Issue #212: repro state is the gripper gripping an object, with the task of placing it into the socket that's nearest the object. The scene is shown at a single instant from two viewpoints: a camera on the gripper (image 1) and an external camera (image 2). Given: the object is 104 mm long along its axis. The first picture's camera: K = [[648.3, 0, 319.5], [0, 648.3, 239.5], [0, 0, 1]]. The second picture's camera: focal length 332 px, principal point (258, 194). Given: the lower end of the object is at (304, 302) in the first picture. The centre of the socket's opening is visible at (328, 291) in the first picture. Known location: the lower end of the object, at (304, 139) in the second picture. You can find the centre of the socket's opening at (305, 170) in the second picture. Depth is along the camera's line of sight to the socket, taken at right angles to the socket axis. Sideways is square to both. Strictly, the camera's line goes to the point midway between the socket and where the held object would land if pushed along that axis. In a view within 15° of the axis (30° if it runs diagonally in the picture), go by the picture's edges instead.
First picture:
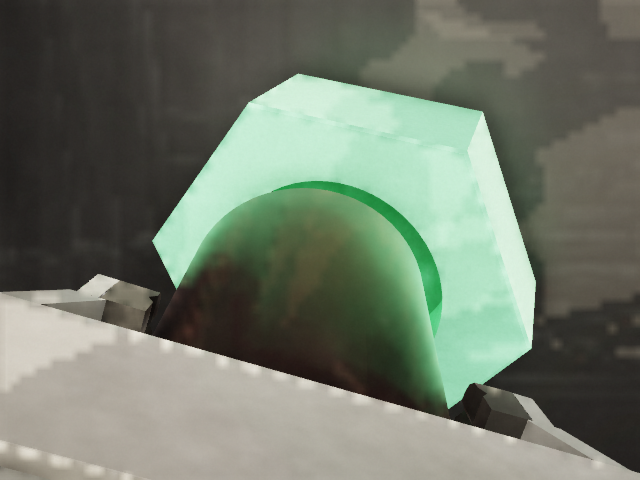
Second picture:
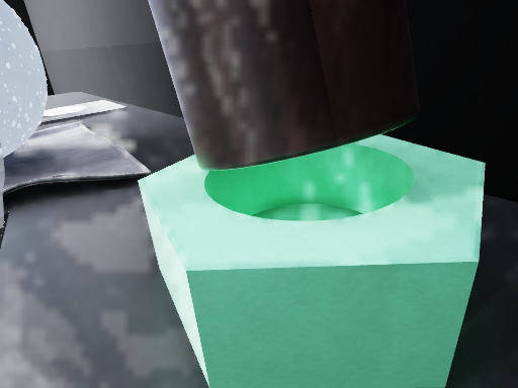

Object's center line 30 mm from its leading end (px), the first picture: (297, 350)
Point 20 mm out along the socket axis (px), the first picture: (310, 320)
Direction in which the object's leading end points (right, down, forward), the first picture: [0.05, -0.41, 0.91]
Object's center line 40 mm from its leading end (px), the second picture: (280, 31)
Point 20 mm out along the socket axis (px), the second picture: (305, 124)
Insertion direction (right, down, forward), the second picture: [0.07, 0.90, 0.43]
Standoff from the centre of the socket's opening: 15 mm
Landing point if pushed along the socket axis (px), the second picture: (304, 175)
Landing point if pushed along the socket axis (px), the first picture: (318, 281)
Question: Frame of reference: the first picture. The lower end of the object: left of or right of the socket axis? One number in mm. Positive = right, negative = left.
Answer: -5
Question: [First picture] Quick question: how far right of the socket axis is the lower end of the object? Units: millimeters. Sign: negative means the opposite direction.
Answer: -5
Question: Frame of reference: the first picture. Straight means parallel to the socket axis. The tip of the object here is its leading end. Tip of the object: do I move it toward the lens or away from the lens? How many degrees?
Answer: Toward the lens, 9.2°
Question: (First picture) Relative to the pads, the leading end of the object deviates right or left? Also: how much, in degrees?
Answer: Right, 0.3°
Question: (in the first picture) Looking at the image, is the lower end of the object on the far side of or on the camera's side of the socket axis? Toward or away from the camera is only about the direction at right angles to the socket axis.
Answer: Camera's side
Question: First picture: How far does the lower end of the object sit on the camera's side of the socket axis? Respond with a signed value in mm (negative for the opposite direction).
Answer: 2
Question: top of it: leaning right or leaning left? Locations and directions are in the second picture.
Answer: left
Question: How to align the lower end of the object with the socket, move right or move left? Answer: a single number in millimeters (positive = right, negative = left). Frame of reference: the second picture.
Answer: 0
